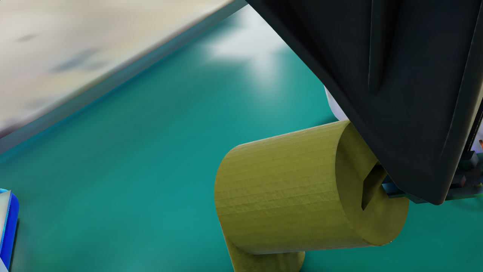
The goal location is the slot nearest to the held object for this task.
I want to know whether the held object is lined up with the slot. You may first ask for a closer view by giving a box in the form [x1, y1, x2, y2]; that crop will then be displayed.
[303, 92, 483, 272]
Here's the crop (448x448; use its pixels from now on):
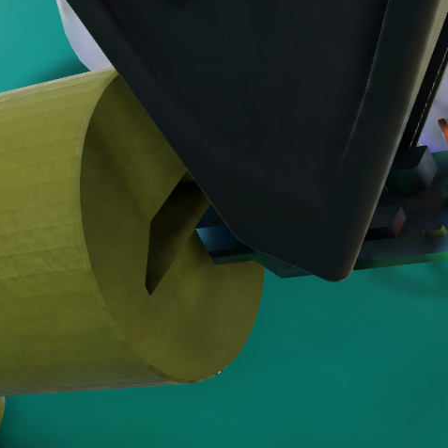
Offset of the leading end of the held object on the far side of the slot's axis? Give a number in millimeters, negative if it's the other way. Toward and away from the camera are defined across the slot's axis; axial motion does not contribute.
6.6
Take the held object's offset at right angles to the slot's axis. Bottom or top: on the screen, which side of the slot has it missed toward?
bottom
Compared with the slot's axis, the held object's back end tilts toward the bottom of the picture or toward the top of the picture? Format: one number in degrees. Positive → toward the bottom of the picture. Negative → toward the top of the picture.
0
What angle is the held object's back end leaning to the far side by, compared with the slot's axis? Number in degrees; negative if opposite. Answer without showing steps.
1
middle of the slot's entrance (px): [178, 218]
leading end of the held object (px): [215, 222]
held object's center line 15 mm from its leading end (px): [332, 205]
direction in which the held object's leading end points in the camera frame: [-0.71, 0.17, 0.68]
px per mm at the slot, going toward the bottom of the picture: 8.8
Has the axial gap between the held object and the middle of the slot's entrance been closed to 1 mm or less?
yes
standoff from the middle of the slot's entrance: 0.7 mm
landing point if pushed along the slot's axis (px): [210, 222]
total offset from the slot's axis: 6.7 mm
